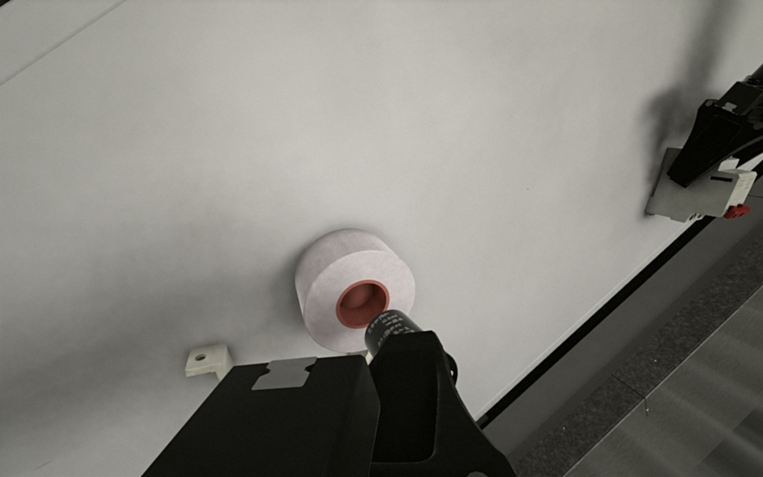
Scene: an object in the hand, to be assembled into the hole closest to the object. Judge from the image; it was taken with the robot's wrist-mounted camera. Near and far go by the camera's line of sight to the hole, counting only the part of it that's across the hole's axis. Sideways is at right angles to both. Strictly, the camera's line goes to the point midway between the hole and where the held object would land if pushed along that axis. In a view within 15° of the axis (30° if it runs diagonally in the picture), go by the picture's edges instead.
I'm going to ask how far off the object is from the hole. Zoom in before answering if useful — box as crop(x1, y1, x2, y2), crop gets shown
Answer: crop(290, 240, 440, 390)
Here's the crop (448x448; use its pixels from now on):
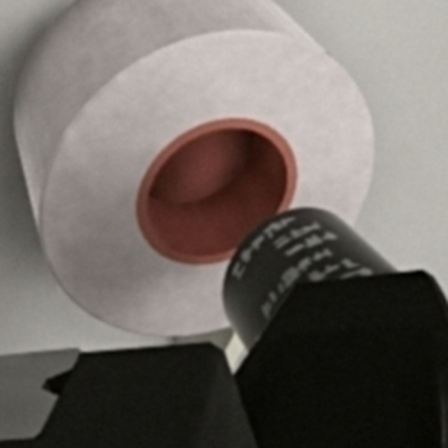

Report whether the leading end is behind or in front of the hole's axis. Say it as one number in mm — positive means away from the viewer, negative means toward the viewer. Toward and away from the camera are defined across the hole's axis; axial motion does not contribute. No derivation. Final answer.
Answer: -1

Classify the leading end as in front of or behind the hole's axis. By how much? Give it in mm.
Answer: 1 mm in front

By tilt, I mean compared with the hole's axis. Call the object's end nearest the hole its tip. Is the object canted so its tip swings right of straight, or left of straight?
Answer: Left

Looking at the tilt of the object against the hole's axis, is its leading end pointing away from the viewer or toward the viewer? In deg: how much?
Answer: 7.8 deg away

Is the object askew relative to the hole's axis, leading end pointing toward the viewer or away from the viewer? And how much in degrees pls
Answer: 7.8 deg away

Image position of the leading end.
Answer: (290, 275)

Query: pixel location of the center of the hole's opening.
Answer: (219, 193)

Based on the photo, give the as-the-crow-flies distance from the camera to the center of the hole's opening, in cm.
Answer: 19.0 cm

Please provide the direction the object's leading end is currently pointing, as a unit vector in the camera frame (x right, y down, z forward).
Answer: [-0.40, -0.19, 0.90]

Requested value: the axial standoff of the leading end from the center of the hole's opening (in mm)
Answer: 32

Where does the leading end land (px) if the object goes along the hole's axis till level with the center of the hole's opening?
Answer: (233, 182)

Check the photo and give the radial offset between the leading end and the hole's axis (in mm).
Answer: 4
